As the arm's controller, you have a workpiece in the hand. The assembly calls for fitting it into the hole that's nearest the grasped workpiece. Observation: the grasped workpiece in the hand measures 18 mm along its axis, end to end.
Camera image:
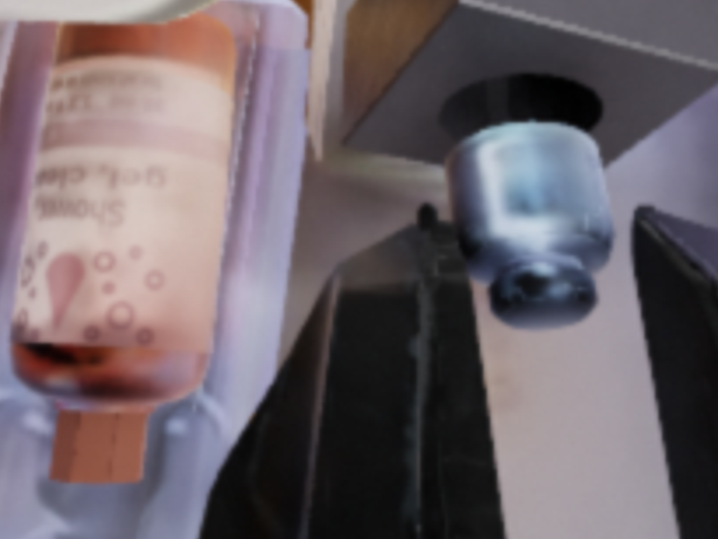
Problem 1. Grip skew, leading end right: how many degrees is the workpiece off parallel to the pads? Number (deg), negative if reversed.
-4.0
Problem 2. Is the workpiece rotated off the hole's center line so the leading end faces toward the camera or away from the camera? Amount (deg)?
away, 2.5 deg
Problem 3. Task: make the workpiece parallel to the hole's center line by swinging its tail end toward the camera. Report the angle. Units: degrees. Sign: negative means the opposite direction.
-2.5
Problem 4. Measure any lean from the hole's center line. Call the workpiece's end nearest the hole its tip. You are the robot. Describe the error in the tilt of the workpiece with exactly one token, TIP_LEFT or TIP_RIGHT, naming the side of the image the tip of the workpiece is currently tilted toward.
TIP_LEFT
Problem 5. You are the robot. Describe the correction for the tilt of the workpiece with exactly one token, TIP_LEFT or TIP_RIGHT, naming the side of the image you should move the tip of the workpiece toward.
TIP_RIGHT
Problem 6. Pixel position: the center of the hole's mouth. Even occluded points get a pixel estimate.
[520, 115]
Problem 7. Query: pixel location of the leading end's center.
[520, 160]
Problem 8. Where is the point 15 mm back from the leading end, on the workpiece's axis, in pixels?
[540, 285]
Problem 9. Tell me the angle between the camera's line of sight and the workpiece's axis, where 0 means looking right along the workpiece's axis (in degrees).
60.5 deg
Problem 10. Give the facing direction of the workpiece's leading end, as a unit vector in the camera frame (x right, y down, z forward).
[-0.06, -0.79, 0.61]
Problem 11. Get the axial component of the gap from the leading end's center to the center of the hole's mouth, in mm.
6 mm
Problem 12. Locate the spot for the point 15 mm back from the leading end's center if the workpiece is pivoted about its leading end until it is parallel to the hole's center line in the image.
[530, 288]
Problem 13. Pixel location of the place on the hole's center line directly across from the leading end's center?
[524, 163]
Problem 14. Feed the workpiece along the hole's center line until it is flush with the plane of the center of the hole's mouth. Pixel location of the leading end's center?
[516, 111]
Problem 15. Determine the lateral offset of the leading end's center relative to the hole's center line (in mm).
1 mm
